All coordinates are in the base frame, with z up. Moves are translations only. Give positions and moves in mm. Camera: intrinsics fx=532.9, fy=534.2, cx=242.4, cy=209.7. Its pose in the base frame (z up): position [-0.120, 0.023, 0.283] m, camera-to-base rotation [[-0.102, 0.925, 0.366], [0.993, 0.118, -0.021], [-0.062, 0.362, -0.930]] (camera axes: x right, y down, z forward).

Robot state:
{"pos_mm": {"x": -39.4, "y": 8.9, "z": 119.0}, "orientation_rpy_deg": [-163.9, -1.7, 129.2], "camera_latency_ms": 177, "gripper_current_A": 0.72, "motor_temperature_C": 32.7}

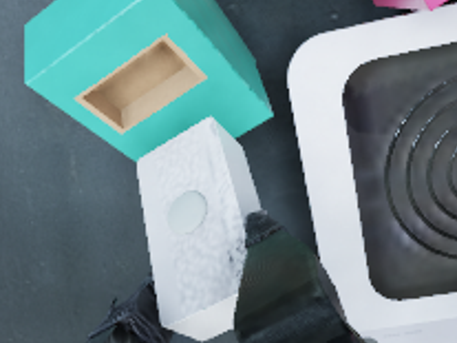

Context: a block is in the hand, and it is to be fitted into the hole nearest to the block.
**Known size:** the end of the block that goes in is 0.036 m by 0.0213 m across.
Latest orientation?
[-163.9, -1.7, 129.2]

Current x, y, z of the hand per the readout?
{"x": -39.4, "y": 8.9, "z": 119.0}
